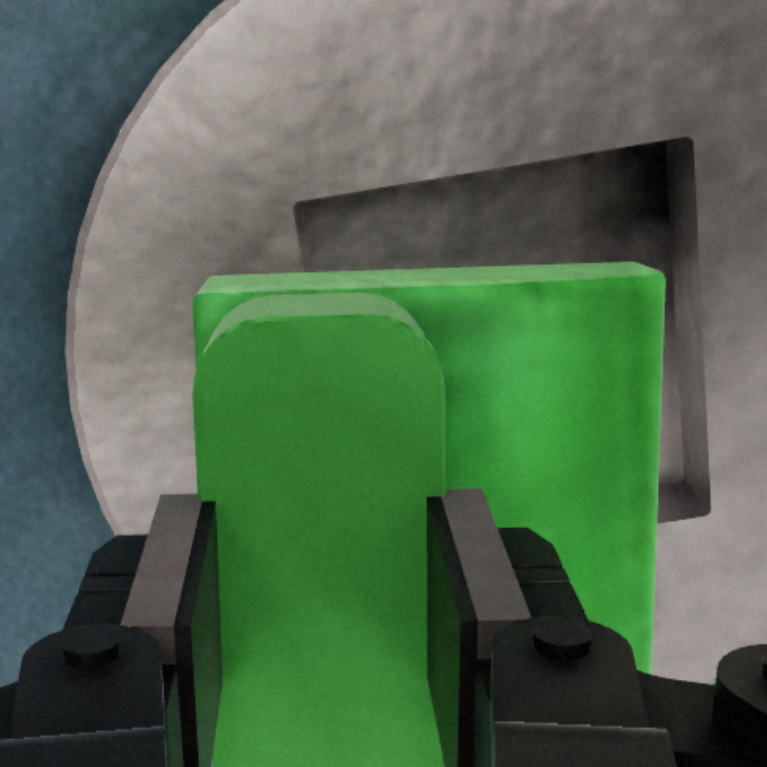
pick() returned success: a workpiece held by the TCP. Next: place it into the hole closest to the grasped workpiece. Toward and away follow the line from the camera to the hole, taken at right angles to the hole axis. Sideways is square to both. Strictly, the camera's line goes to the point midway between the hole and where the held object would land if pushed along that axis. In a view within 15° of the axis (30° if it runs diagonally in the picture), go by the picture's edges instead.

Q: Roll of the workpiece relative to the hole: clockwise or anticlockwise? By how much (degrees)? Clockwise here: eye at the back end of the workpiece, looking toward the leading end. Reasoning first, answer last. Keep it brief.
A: Across its leading end, its midline runs from (216,490) to (632,478)
Matched to the hole, that would run from (219,516) to (631,452)
So it's rolled about 7° clockwise
Final answer: 7 deg clockwise
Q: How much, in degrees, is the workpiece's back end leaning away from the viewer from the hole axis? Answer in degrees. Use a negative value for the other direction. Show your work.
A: Leading end at (424,484)
10 mm back along its center line: (430,501)
If it were straight, that would be at (432,510)
The difference has a component of 8.3 px toward the viewer
At about 6.35 px/mm, that's 8.3 / 6.35 = 1.3 mm
Its back end leans asin(1.3 / 10) = 7° that way, so its leading end points away from the viewer
Final answer: -7
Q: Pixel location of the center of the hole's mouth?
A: (512,366)
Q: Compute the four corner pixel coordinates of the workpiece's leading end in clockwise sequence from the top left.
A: (206,274), (639,261), (626,679), (225,690)
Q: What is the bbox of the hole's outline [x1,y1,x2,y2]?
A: [291, 135, 711, 572]
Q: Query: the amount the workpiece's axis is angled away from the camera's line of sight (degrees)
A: 15
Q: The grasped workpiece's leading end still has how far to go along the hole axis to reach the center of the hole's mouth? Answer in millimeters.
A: 35.5 mm
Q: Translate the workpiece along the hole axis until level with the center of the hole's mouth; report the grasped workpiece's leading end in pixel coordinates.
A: (401,409)
